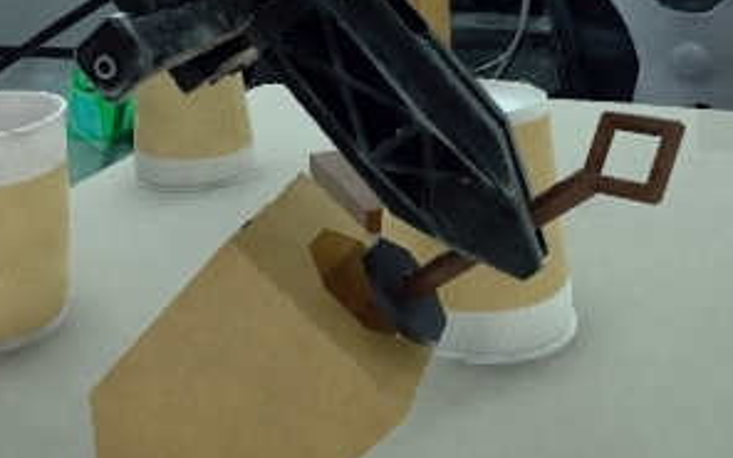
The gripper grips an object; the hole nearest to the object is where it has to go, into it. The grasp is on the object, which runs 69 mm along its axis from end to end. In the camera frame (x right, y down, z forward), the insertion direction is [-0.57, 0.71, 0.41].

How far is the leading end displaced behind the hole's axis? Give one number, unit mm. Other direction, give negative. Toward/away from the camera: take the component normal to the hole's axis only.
-5.6
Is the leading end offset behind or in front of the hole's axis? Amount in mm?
in front, 5.6 mm
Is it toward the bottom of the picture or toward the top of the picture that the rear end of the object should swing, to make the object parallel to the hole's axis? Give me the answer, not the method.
up
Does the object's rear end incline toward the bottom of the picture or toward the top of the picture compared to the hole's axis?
down
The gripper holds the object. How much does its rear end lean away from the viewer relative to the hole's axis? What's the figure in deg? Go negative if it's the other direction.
1
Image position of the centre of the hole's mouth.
(362,281)
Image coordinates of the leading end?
(399,294)
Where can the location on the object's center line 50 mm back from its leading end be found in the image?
(594,177)
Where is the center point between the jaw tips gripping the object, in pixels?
(541,267)
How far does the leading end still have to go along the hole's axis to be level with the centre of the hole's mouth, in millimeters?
7.6 mm
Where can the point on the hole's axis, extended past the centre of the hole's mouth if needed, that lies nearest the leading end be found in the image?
(383,261)
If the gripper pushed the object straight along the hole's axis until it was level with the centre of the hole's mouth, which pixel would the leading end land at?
(378,314)
